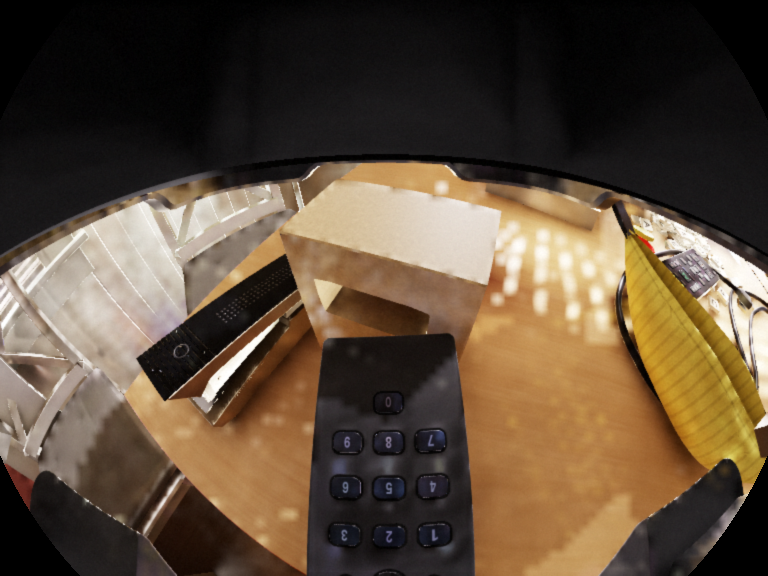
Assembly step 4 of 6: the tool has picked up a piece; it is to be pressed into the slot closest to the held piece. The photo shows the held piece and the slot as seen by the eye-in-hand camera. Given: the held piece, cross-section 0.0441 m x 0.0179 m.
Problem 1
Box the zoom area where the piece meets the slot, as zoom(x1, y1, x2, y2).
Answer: zoom(190, 156, 610, 576)
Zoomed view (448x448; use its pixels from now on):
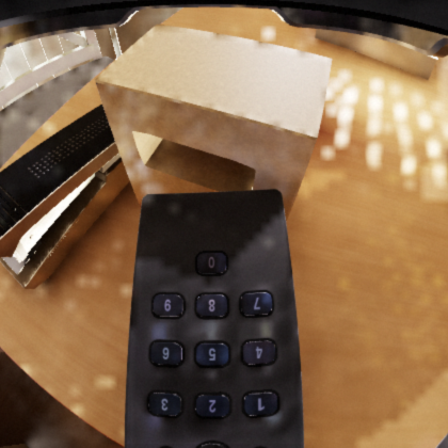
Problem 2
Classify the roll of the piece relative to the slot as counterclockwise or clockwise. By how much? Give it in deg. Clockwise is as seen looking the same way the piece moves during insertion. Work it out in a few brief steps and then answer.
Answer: Across its leading end, its midline runs from (148, 204) to (277, 199)
Matched to the slot, that would run from (148, 203) to (277, 201)
So it's rolled about 2° counterclockwise
Answer: counterclockwise, 2°
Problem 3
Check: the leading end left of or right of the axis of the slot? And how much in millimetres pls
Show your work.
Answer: Leading end at (212, 203), slot at (191, 166)
Gap along the axis ≈ 12.6 mm
Pushed straight in, it lands at (226, 175)
Its miss has a component of 34.9 px right
Scale that way ≈ 2.76 px/mm
Offset = 34.9 / 2.76 = 12.6 mm
Answer: right, 12.6 mm
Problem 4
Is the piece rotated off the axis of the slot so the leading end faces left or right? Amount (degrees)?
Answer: left, 23°
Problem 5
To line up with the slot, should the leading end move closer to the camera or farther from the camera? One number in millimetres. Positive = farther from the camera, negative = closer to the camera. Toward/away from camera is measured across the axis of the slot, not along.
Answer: 5.6
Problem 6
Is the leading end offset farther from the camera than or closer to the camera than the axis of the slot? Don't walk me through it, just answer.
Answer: closer
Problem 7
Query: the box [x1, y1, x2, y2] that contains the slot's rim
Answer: [131, 128, 256, 202]
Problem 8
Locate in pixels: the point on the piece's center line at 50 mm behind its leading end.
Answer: (214, 359)
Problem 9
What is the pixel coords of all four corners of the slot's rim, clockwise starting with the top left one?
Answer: (131, 128), (256, 167), (250, 202), (142, 164)
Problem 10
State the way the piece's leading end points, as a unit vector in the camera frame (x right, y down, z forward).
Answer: [0.00, -0.77, 0.64]
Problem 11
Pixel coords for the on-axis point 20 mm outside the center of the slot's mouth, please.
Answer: (166, 209)
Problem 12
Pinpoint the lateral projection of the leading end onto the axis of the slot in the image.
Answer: (176, 192)
